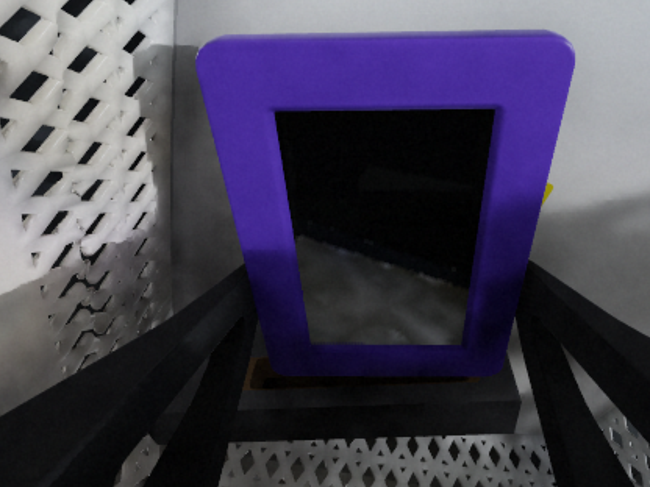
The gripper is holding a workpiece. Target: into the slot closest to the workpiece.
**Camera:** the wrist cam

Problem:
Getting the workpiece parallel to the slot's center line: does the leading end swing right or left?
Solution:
right
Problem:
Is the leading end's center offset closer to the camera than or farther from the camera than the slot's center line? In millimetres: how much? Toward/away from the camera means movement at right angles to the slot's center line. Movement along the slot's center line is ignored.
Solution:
closer, 9 mm
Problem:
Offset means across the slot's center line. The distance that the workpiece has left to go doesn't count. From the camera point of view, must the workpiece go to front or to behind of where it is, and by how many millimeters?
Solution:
To behind, 9 mm
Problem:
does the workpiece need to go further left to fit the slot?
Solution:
yes
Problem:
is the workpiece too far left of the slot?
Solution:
no
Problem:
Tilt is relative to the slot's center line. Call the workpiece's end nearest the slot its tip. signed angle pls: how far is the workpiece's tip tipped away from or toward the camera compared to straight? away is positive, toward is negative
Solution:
-2°
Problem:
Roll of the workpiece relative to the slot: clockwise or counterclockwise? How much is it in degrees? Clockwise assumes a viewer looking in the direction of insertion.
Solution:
clockwise, 1°
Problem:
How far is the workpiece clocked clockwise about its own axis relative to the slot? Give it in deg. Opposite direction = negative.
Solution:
+1
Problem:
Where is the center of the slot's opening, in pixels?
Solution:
x=358, y=369
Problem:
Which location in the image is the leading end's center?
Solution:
x=385, y=368
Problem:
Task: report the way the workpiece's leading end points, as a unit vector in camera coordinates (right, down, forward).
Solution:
[0.02, 0.86, 0.51]
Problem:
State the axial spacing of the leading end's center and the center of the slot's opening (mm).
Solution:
12 mm
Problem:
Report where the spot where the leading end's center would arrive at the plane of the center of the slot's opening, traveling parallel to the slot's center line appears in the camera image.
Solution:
x=388, y=388
